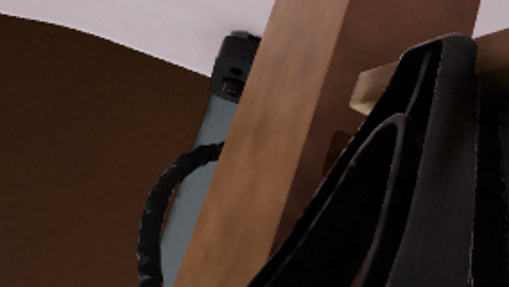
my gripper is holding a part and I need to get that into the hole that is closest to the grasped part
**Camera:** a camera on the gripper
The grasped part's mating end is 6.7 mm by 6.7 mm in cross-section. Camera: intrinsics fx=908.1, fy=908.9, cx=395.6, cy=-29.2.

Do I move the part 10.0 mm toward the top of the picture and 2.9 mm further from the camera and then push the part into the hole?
No. That move goes the wrong way. Roll the part 3 degrees anticlockwise, as seen from its rear end. Shift the part 10.0 mm toward the bottom of the picture and 2.9 mm further from the camera. Then slide it straight in.
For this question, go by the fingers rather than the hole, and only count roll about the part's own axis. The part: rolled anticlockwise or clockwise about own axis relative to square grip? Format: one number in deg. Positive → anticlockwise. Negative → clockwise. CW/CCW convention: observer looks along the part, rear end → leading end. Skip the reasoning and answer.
-2
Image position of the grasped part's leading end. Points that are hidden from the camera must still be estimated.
[368, 97]
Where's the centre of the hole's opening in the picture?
[349, 160]
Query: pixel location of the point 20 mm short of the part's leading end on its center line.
[431, 81]
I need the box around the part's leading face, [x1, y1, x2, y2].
[345, 71, 390, 123]
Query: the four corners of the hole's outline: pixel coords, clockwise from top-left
[334, 128], [376, 145], [363, 193], [320, 176]
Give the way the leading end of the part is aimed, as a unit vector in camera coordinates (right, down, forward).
[-0.50, 0.24, 0.83]
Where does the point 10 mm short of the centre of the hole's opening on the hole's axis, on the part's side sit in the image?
[375, 156]
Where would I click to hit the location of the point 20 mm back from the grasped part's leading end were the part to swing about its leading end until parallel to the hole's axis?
[431, 78]
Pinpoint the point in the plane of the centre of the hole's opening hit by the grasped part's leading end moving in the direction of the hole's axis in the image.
[323, 110]
